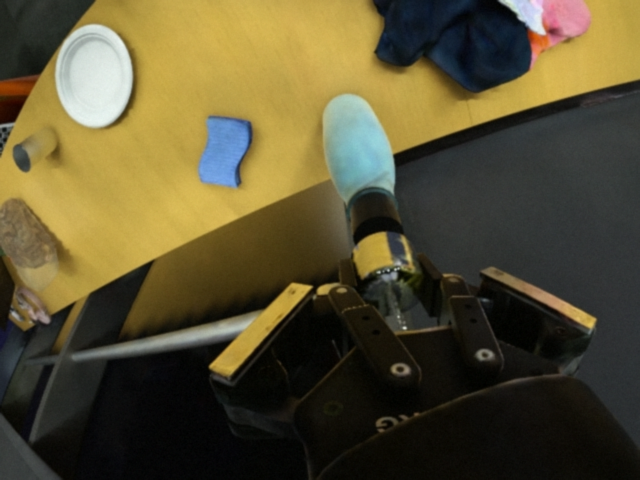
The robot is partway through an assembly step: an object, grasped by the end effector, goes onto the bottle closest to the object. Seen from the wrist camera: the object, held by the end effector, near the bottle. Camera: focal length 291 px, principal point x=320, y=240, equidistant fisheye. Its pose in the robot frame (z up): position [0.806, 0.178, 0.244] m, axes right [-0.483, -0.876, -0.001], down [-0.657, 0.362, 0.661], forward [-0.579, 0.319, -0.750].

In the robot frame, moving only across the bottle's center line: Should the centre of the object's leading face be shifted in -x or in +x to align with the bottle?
-x
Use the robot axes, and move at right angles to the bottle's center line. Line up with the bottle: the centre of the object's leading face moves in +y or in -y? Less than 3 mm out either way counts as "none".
none
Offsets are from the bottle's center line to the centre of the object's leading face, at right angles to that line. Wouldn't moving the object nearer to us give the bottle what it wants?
No
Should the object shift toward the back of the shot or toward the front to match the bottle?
Toward the back
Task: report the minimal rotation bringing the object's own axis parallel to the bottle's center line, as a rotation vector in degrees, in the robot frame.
[-1, -4, 0]
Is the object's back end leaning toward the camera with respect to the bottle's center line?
Yes
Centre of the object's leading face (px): x=383, y=257
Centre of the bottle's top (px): x=378, y=236
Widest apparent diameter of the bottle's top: 51 px
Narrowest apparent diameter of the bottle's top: 38 px
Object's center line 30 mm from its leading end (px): x=390, y=295
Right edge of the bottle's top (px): x=403, y=230
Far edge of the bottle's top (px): x=382, y=254
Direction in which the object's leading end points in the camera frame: [0.02, -0.61, 0.79]
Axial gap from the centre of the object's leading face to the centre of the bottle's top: 21 mm
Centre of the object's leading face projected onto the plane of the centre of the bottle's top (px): x=377, y=234
